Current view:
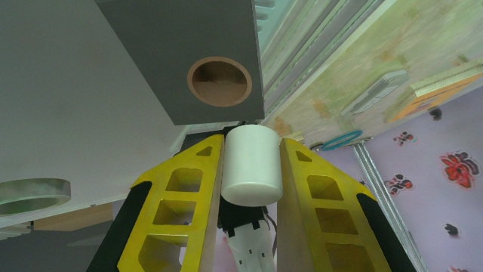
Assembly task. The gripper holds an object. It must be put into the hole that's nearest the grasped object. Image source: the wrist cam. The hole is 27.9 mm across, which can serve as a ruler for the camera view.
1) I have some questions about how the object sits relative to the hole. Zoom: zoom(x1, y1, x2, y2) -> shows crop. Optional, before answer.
zoom(130, 0, 360, 230)
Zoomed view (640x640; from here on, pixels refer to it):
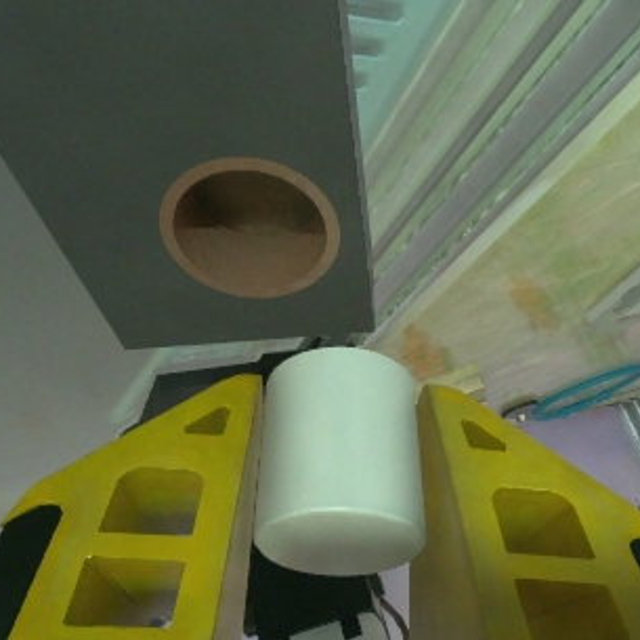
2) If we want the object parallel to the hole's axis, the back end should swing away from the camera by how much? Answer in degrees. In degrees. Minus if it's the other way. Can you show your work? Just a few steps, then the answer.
If it were straight, the object would be seen about 56° from end-on
It's seen about 55° from end-on
Its back end leans 56 - 55 = 1° closer to the camera, so its leading end points farther from the camera
So: 1
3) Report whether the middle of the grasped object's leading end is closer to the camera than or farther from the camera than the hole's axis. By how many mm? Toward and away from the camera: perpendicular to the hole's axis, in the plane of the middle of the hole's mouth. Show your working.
Leading end at (339, 393), hole at (250, 235)
Gap along the axis ≈ 29.2 mm
Pushed straight in, it lands at (341, 266)
Its miss has a component of 23.4 px farther from the camera
Scale that way ≈ 4.03 px/mm
Offset = 23.4 / 4.03 = 5.8 mm
So: 5.8 mm farther
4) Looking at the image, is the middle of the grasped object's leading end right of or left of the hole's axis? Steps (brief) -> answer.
Leading end at (339, 393), hole at (250, 235)
Gap along the axis ≈ 29.2 mm
Pushed straight in, it lands at (341, 266)
Its miss has a component of 93.0 px right
Scale that way ≈ 5.37 px/mm
Offset = 93.0 / 5.37 = 17.3 mm
So: right
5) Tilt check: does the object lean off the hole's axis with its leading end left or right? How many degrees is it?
1° left
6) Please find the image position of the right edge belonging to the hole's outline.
(326, 242)
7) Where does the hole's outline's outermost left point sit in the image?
(173, 229)
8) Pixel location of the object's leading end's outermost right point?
(412, 398)
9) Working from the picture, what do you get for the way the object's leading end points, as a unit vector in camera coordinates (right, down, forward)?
[0.03, -0.81, 0.59]
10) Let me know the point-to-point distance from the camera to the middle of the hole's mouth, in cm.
11.5 cm
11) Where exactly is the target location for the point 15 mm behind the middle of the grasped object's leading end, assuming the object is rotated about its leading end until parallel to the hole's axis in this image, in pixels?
(338, 477)
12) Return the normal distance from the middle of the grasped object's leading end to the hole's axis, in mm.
18.3
